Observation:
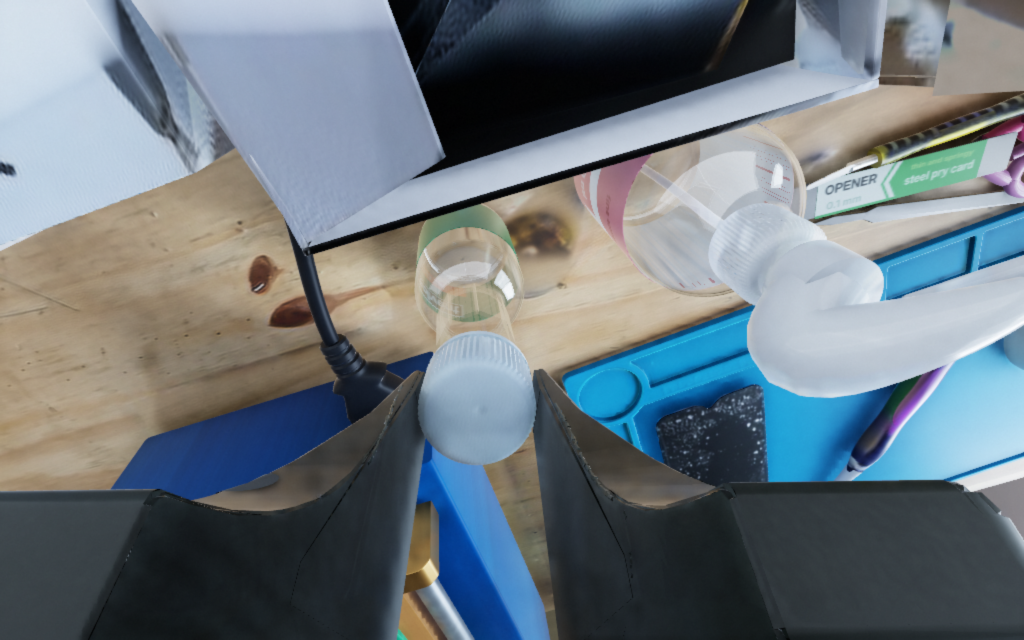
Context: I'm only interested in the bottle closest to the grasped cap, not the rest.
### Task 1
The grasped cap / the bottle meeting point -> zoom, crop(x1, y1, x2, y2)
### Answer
crop(360, 280, 590, 510)
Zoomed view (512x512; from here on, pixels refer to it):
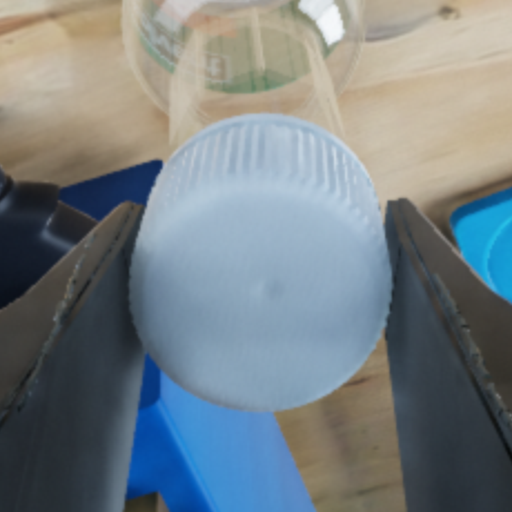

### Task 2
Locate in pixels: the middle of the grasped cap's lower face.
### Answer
(264, 223)

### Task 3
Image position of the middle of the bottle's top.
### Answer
(258, 145)

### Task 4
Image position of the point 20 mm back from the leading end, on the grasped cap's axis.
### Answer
(260, 288)

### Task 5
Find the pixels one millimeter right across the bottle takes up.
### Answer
6.6

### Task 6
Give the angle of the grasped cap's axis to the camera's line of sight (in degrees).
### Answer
22 degrees

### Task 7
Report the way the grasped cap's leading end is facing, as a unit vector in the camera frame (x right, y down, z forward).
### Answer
[-0.04, -0.27, 0.96]

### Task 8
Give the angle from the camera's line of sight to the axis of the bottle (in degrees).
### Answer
33 degrees

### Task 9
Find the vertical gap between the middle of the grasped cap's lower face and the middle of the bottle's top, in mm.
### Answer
18.6 mm

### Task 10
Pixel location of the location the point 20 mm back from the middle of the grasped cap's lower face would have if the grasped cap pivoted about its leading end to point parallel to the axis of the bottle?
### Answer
(276, 322)

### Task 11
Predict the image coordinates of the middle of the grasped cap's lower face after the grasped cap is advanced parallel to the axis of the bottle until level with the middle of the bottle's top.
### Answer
(255, 149)

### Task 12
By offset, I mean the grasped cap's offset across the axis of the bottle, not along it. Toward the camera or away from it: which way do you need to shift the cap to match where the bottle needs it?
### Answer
Toward

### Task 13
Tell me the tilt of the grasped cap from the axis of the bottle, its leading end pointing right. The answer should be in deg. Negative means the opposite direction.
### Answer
+4

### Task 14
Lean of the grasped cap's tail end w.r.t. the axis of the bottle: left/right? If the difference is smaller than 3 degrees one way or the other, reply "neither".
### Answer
Left

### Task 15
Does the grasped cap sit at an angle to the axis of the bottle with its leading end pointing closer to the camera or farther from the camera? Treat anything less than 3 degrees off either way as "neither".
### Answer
Farther

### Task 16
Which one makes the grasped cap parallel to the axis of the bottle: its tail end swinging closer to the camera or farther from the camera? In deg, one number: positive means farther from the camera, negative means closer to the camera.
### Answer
+15
